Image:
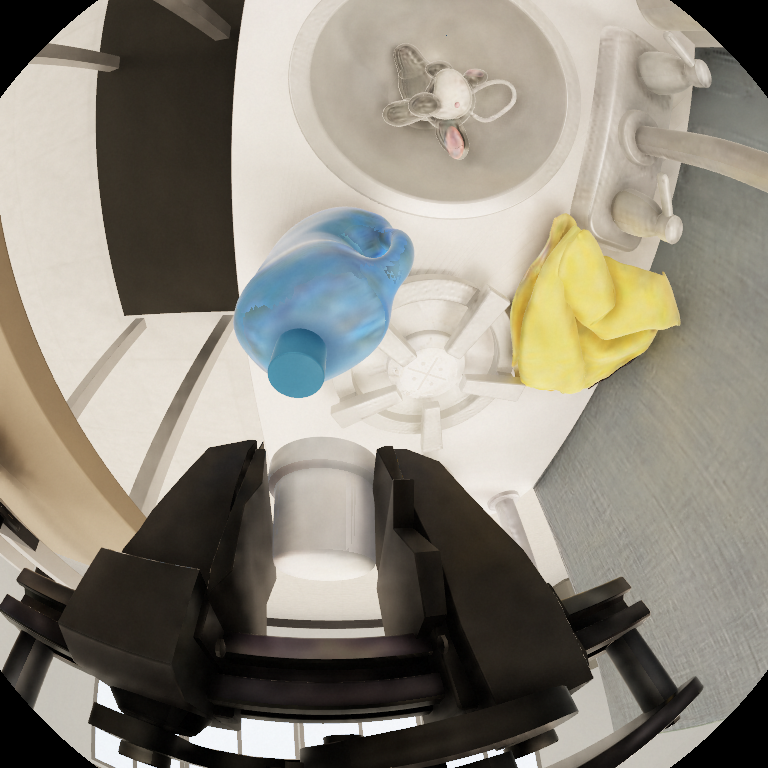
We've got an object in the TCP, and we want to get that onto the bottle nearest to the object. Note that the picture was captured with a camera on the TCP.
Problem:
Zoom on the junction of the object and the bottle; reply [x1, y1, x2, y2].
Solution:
[130, 330, 450, 650]
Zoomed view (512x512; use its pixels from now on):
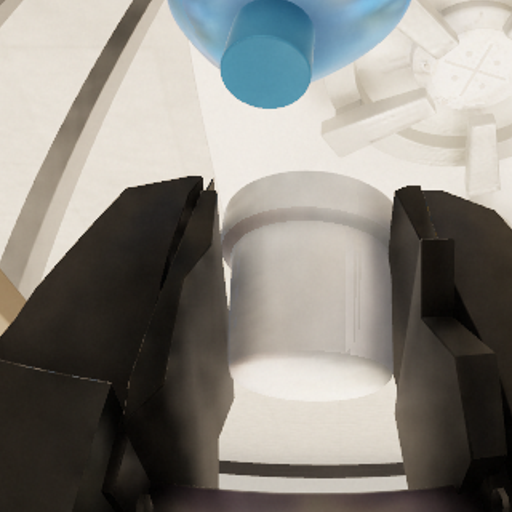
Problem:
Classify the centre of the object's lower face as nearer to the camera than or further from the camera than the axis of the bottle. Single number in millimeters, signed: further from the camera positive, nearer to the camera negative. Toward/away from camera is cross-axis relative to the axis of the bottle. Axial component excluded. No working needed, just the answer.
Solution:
7.4
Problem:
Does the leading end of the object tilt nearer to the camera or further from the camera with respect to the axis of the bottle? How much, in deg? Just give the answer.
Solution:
nearer, 1.6 deg
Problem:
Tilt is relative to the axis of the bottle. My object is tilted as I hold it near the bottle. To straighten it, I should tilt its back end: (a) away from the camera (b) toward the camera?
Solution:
b
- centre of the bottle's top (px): (264, 75)
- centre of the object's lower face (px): (312, 225)
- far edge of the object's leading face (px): (305, 268)
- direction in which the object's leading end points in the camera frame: [-0.08, -0.65, 0.75]
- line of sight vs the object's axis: 55.8 deg
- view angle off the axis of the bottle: 38.8 deg
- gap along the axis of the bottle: 23.5 mm
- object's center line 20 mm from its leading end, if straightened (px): (310, 354)
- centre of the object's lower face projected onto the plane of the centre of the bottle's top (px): (317, 115)
